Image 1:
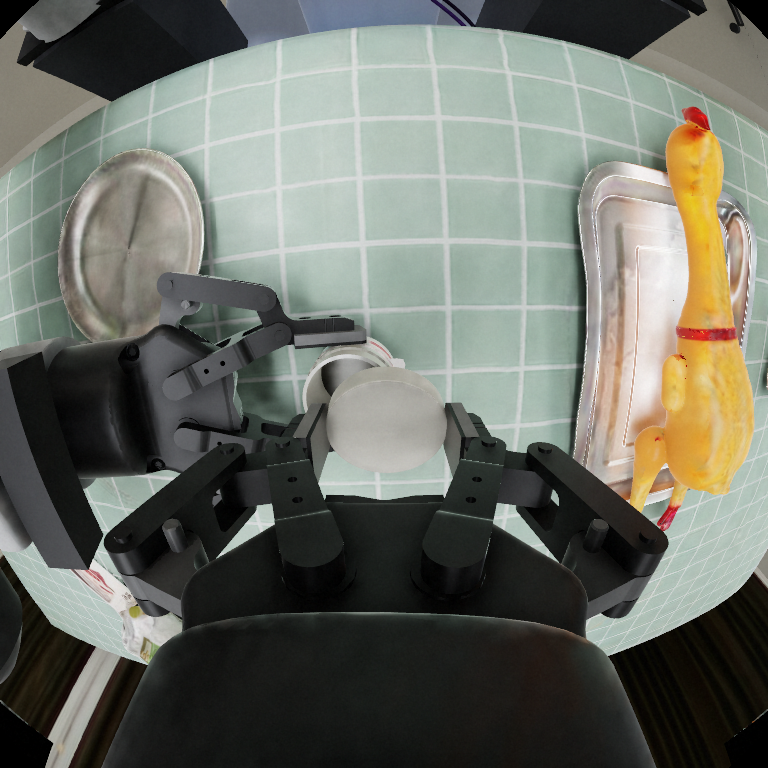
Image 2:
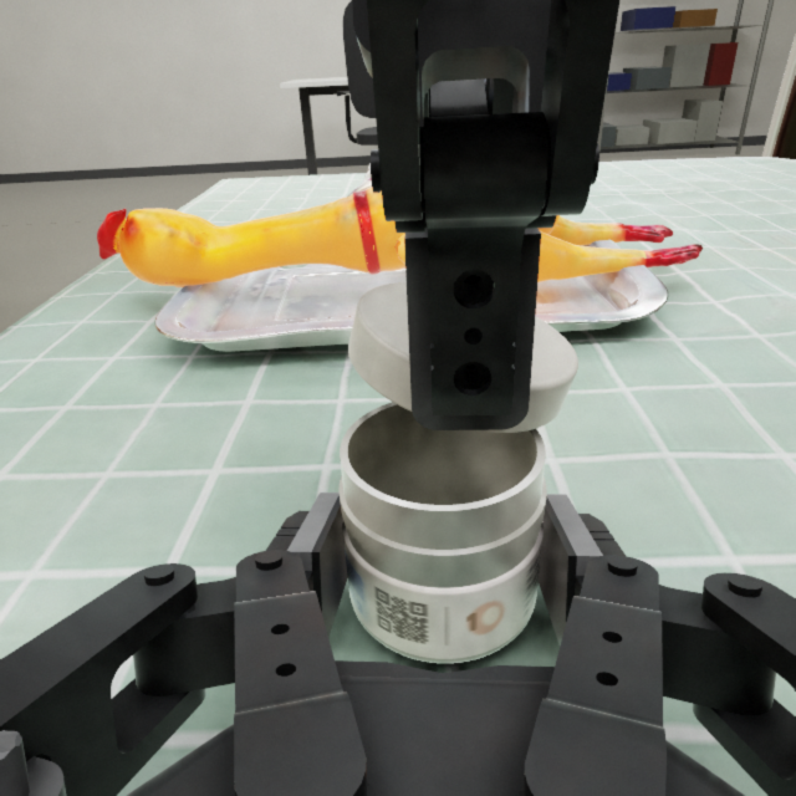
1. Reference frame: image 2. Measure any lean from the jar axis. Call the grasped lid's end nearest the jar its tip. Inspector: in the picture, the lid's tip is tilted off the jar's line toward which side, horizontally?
Left

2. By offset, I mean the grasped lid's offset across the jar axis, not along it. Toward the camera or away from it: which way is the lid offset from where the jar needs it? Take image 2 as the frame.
Away

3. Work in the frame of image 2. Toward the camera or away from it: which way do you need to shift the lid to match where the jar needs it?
Toward

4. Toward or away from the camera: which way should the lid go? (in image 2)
Toward the camera

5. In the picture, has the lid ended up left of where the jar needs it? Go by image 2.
No

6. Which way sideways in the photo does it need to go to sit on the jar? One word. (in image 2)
left

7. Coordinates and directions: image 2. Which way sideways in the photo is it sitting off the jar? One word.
right
